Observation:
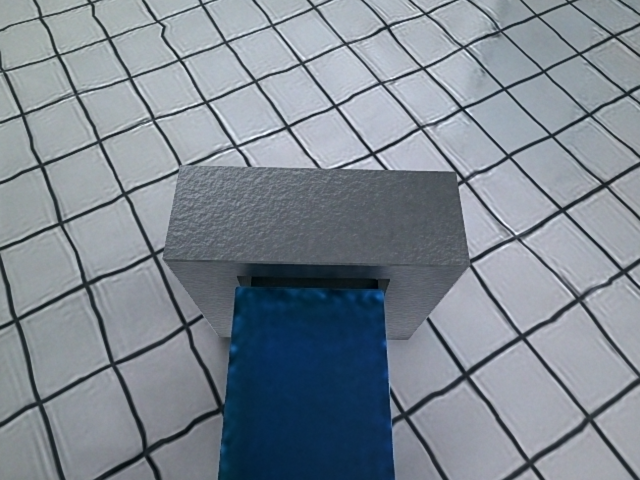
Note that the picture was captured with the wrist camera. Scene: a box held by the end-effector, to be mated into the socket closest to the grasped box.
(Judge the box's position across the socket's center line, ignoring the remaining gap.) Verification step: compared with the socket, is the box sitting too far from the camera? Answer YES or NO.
YES
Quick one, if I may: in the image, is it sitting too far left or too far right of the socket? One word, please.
left
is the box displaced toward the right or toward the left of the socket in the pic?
toward the left
